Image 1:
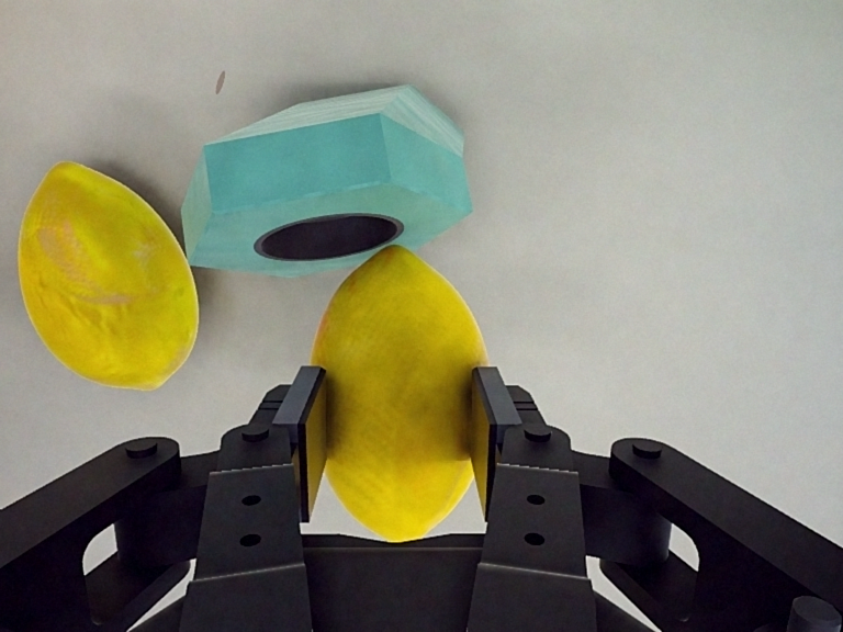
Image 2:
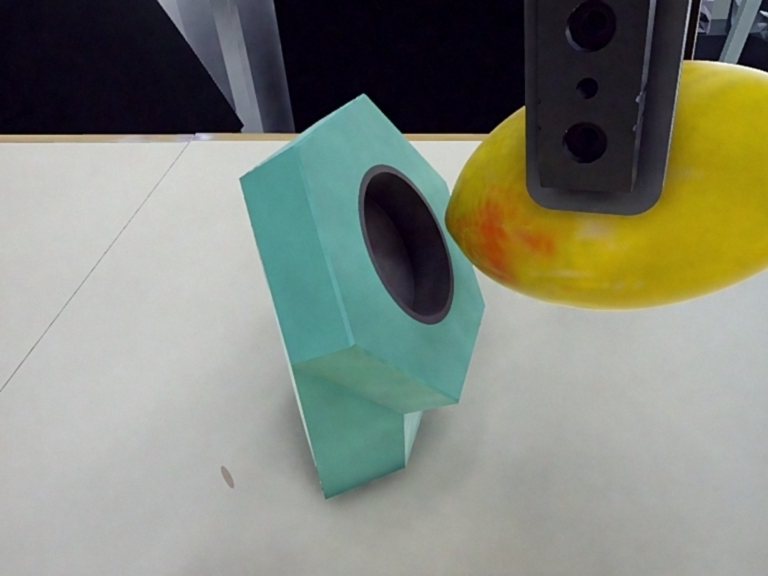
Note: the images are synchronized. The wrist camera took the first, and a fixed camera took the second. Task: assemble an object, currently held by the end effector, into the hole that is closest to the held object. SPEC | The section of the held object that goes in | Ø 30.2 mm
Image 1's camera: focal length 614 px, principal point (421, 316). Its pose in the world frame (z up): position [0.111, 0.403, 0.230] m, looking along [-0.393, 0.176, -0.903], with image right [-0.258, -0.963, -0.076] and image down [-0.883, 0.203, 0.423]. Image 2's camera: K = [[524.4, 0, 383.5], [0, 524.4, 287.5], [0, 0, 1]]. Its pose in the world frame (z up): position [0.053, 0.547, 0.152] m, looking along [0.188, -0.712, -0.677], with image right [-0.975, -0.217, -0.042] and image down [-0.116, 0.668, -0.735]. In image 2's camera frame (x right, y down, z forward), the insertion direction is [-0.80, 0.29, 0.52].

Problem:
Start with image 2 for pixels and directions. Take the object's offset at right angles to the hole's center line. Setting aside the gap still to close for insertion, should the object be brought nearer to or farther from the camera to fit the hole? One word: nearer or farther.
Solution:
nearer
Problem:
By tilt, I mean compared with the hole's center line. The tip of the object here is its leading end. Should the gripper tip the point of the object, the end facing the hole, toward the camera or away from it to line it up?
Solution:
Toward the camera
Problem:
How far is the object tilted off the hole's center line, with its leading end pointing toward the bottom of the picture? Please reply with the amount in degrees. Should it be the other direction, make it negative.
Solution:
-12
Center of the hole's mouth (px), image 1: (330, 239)
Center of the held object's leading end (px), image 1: (393, 244)
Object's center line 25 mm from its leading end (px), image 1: (396, 337)
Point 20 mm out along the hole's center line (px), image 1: (342, 313)
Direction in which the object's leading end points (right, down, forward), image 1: [-0.03, -1.00, -0.02]
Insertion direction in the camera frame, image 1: [-0.18, -0.97, 0.15]
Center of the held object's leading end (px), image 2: (446, 222)
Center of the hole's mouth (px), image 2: (411, 243)
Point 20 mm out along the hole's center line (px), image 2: (489, 211)
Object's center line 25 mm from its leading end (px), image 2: (543, 206)
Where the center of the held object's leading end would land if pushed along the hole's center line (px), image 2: (435, 227)
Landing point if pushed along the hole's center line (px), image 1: (391, 232)
